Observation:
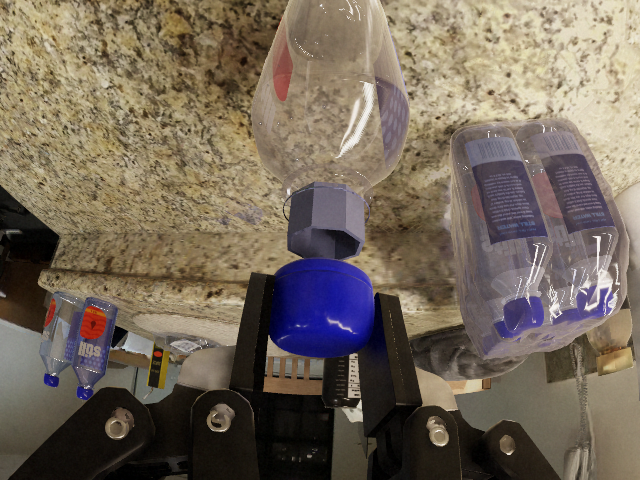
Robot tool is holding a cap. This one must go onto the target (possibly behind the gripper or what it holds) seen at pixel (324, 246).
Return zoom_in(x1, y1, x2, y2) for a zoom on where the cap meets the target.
zoom_in(210, 160, 430, 380)
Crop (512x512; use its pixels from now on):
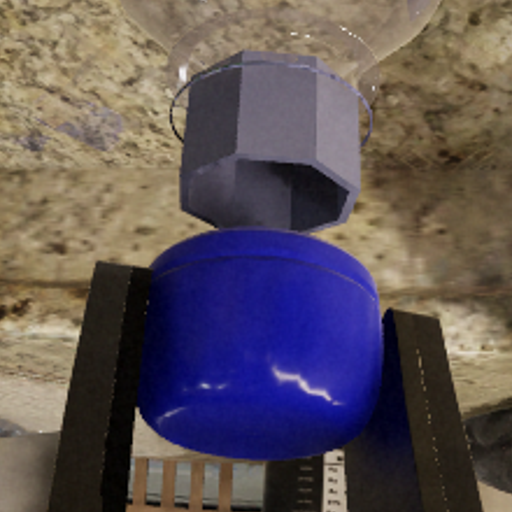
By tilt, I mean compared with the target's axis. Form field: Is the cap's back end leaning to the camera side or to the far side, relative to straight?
The back end leans 8.6° to the camera side.
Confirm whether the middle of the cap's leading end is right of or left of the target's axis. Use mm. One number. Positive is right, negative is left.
-0.3
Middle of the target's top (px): (266, 200)
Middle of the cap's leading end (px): (260, 287)
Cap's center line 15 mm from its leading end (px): (254, 391)
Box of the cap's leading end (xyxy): [145, 221, 376, 337]
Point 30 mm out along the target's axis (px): (255, 411)
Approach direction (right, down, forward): [0.05, -0.88, 0.48]
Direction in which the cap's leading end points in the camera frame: [0.05, -0.80, 0.60]
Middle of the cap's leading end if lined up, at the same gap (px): (262, 287)
